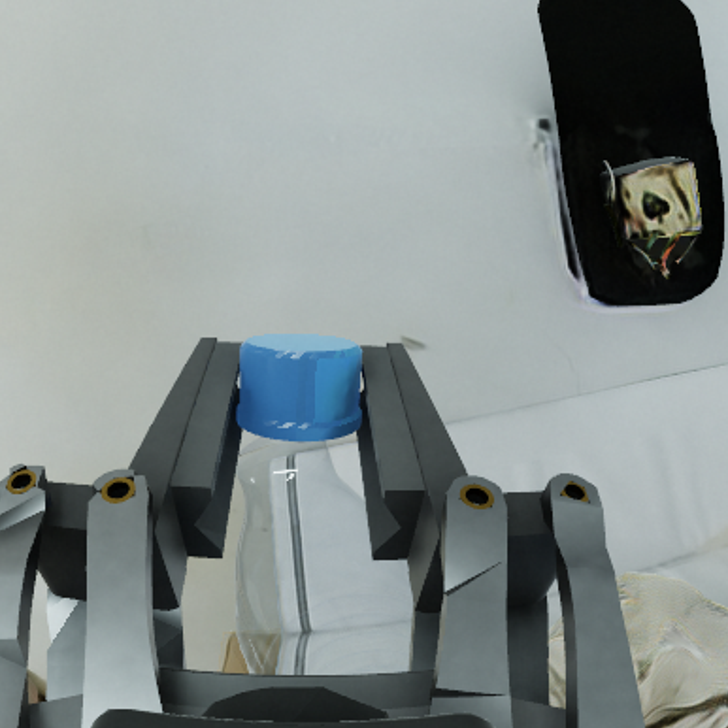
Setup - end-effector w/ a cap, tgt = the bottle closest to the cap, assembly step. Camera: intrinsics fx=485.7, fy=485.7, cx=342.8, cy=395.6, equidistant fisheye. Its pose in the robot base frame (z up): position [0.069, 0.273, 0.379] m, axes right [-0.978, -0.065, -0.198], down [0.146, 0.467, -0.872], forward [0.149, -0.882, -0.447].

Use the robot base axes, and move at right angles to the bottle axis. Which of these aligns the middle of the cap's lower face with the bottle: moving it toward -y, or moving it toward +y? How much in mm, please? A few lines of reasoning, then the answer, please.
Move to the right ≈ -7.4 mm, along [-0.95, -0.31, 0.00]
Move away from the viewer ≈ -0.2 mm, along [0.31, -0.95, 0.00]
y: -7.4 × -0.31 + -0.2 × -0.95 = 2.5 mm
So: +y, 2.5 mm
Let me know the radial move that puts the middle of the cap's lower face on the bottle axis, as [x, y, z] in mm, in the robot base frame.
[7.0, 2.5, 0.0]
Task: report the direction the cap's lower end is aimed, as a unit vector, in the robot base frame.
[0.23, 0.22, -0.95]
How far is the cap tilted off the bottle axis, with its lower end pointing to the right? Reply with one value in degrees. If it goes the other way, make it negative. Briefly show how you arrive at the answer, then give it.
Lower end at (298, 419)
20 mm back along its center line: (301, 344)
If it were straight, that would be at (279, 350)
The difference has a component of 23.1 px to the right
At about 4.0 px/mm, that's 23.1 / 4.0 = 5.8 mm
Its rear end leans asin(5.8 / 20) = 17° that way, so its lower end points to the left
So: -17
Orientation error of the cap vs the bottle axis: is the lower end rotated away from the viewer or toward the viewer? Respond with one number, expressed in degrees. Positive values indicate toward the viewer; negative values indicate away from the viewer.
8
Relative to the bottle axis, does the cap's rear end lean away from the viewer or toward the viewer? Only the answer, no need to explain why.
Away
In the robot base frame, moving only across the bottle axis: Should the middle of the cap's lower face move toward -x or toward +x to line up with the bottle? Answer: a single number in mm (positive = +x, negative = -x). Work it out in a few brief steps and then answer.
Move to the right ≈ -7.4 mm, along [-0.95, -0.31, 0.00]
Move away from the viewer ≈ -0.2 mm, along [0.31, -0.95, 0.00]
x: -7.4 × -0.95 + -0.2 × 0.31 = 7.0 mm
So: 7.0
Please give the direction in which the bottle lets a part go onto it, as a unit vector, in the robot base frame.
[0.00, 0.00, -1.00]
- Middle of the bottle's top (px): (280, 453)
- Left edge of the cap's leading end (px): (236, 420)
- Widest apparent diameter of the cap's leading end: 124 px
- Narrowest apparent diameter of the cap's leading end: 40 px
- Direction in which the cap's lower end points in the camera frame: [-0.05, 0.96, 0.26]
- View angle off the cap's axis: 72 degrees
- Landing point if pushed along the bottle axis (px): (306, 445)
